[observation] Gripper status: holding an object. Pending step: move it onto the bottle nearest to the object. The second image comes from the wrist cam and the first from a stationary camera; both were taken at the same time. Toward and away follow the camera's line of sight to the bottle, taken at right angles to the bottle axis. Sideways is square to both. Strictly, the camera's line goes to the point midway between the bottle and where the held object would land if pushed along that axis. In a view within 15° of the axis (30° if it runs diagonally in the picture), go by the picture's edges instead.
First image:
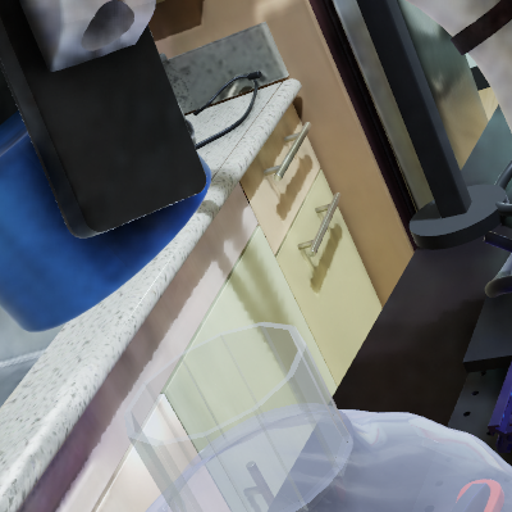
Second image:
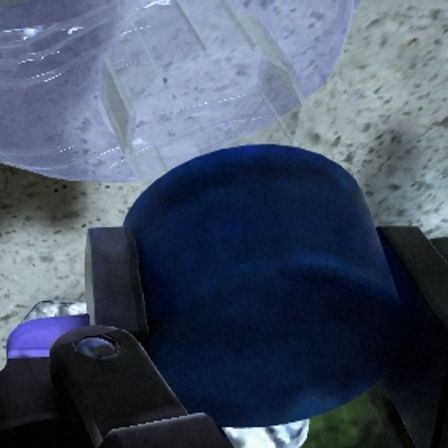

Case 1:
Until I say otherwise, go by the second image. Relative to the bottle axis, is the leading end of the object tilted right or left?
right

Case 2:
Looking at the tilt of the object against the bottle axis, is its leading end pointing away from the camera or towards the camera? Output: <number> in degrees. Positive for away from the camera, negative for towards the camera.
-6

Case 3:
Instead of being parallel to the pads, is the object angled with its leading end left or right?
left

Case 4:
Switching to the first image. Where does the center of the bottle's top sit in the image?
[213, 380]

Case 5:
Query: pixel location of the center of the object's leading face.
[119, 249]

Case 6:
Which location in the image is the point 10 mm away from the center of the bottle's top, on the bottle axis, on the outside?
[189, 334]

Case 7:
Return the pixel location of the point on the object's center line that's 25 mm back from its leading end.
[18, 136]

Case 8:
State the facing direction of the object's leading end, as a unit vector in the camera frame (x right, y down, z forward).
[0.58, 0.72, 0.39]

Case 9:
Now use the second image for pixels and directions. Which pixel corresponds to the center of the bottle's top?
[216, 131]

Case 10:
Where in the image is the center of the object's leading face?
[240, 231]

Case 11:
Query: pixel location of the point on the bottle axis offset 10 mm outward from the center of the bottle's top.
[232, 160]

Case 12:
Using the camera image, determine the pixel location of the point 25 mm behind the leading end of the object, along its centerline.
[265, 352]

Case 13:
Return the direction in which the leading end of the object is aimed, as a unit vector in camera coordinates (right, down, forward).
[-0.04, -0.78, 0.63]

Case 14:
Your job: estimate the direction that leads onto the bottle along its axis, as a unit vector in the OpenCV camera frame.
[-0.17, -0.64, 0.75]

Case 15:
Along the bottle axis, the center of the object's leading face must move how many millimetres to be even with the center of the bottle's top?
28.8 mm

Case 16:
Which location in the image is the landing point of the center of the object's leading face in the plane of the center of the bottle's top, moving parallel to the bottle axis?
[193, 140]

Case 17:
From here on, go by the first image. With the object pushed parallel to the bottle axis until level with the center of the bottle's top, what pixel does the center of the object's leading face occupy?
[192, 382]
